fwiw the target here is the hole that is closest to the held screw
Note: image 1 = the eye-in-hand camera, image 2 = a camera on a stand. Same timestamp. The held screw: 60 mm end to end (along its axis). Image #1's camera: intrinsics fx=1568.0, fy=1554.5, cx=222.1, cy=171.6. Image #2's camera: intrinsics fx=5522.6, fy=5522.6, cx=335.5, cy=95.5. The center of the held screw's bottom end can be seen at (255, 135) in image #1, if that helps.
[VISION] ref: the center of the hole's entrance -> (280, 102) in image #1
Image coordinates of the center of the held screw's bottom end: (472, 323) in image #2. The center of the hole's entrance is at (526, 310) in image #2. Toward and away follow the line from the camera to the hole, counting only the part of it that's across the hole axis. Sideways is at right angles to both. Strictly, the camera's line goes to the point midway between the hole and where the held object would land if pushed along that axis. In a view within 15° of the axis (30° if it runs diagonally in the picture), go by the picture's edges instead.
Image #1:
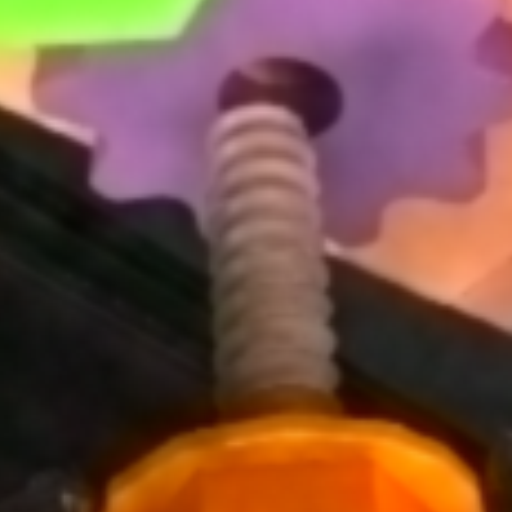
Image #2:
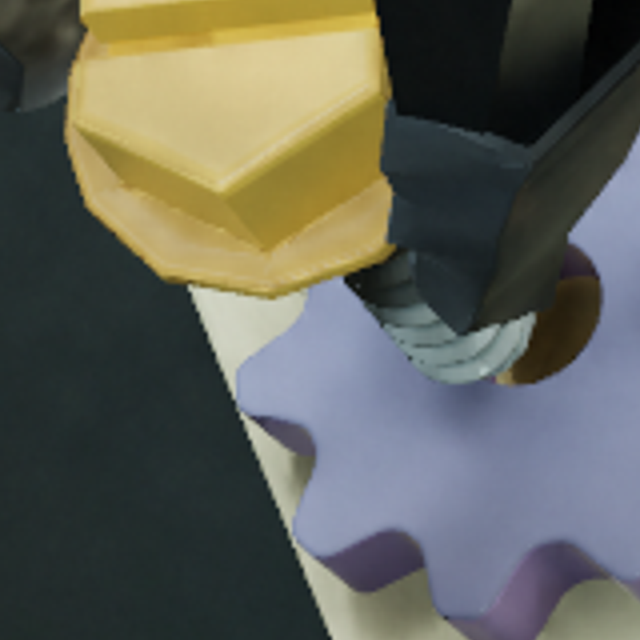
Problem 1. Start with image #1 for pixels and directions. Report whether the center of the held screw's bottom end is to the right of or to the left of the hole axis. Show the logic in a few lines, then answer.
Leading end at (255, 135), hole at (280, 102)
Gap along the axis ≈ 2.0 mm
Pushed straight in, it lands at (256, 121)
Its miss has a component of 22.9 px left
Scale that way ≈ 9.32 px/mm
Offset = 22.9 / 9.32 = 2.5 mm
Answer: left
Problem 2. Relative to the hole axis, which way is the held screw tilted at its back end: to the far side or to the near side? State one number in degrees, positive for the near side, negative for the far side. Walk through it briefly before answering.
Leading end at (255, 135)
30 mm back along its center line: (272, 361)
If it were straight, that would be at (236, 369)
The difference has a component of 8.3 px to the near side
At about 5.75 px/mm, that's 8.3 / 5.75 = 1.4 mm
Its back end leans asin(1.4 / 30) = 3° that way, so its leading end points to the far side
Answer: 3
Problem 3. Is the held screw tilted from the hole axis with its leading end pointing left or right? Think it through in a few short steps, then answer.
Leading end at (255, 135)
30 mm back along its center line: (272, 361)
If it were straight, that would be at (236, 369)
The difference has a component of 34.5 px right
At about 10.56 px/mm, that's 34.5 / 10.56 = 3.3 mm
Its back end leans asin(3.3 / 30) = 6° that way, so its leading end points left
Answer: left
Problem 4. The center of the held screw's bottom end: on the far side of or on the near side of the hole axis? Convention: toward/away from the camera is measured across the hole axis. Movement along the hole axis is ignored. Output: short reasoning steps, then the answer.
Image #1: leading end at (255, 135), hole at (280, 102)
Image #2: leading end at (472, 323), hole at (526, 310)
Let g be the gap along the axis, d the offset away from image #1's camera, and s the offset to the right in image #1
s ≈ -2.5 mm
In image #1 it looks 3.8 mm out along the axis: 0.73 g + 0.68 d + 0.01 s = 3.8
In image #2 it looks 3.9 mm across the axis (down is positive): 0.98 d - 0.22 s = 3.9
Solving: g = 2.1 mm, d = 3.4 mm
Answer: far side
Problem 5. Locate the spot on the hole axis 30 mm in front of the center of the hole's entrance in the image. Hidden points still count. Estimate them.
(265, 333)
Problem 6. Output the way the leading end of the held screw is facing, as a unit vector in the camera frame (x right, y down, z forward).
[-0.04, -0.73, 0.68]
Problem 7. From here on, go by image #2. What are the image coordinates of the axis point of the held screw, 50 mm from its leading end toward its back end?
(270, 67)
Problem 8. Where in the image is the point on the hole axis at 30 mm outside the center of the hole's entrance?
(371, 159)
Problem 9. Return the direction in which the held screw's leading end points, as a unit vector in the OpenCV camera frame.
[0.32, 0.42, 0.85]
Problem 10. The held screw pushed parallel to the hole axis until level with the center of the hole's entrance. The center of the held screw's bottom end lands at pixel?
(481, 332)
